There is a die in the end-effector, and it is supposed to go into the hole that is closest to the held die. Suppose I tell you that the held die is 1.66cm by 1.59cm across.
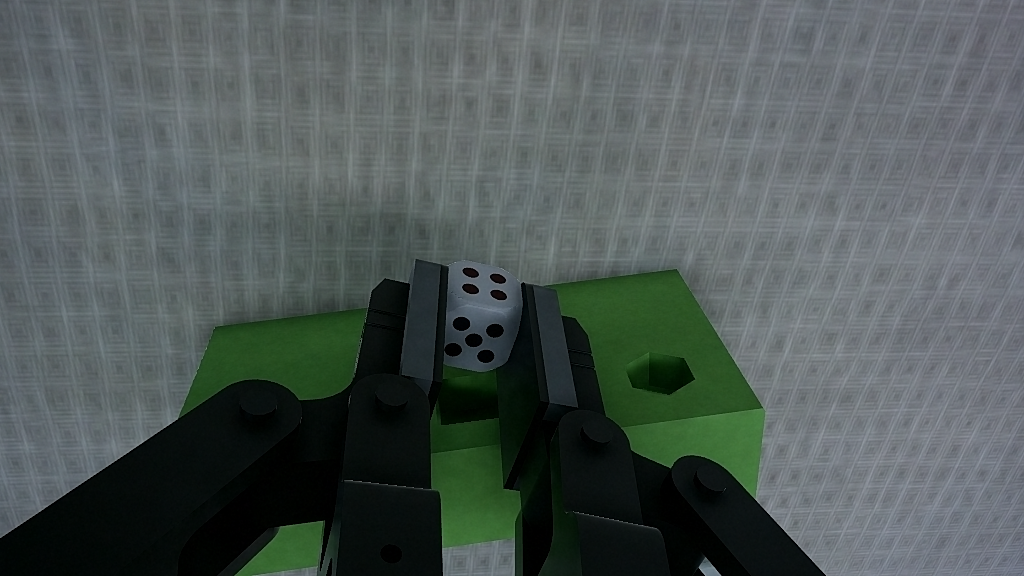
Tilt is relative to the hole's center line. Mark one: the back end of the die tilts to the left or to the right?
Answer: right

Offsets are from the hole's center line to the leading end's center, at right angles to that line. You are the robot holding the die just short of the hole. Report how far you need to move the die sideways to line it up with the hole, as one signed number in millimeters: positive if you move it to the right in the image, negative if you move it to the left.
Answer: +0.8 mm

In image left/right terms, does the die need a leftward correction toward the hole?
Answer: No

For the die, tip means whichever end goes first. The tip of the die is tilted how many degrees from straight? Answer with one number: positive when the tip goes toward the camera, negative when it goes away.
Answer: -6.7°

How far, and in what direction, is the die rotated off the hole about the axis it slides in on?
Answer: 3.8 degrees clockwise

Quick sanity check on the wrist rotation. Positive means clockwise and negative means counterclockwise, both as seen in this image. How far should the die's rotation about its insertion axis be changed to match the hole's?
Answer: -3.8°

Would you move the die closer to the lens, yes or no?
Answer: No

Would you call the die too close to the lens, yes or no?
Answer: Yes
